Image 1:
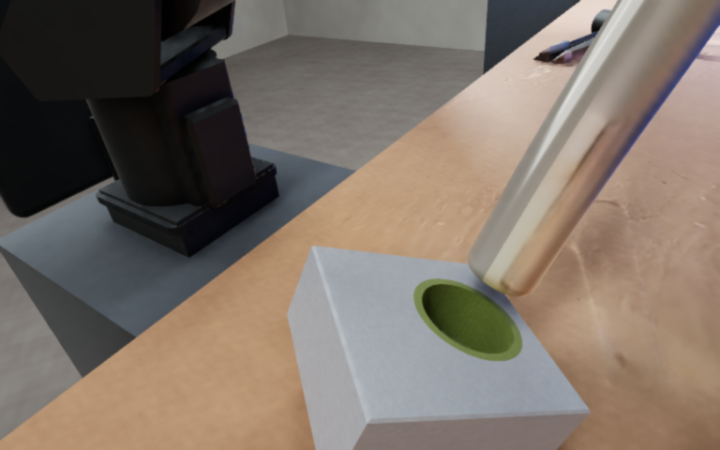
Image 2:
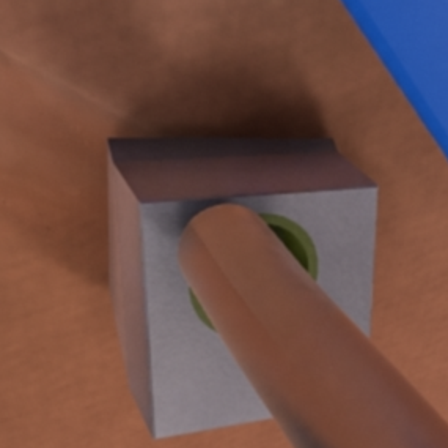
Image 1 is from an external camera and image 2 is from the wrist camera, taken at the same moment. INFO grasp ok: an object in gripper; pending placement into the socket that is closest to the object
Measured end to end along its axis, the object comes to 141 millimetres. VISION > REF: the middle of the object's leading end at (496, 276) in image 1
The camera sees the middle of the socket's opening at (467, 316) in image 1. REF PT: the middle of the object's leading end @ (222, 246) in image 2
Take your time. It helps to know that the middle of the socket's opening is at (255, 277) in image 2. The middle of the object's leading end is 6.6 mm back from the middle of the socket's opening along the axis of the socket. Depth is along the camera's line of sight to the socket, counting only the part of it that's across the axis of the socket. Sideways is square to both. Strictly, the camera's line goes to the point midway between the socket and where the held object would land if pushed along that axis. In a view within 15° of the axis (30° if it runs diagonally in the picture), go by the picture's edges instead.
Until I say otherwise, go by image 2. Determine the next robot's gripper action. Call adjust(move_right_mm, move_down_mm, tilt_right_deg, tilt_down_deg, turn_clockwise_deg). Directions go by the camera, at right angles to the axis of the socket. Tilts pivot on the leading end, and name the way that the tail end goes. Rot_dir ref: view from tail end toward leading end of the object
adjust(7.1, 11.5, 1, 3, 0)
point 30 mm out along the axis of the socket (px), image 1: (530, 216)
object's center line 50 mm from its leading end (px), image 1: (612, 97)
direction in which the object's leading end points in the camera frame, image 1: [-0.37, 0.82, 0.44]
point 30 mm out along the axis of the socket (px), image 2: (304, 340)
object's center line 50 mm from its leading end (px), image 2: (303, 351)
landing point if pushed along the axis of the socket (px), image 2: (213, 234)
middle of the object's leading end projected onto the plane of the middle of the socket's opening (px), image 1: (485, 295)
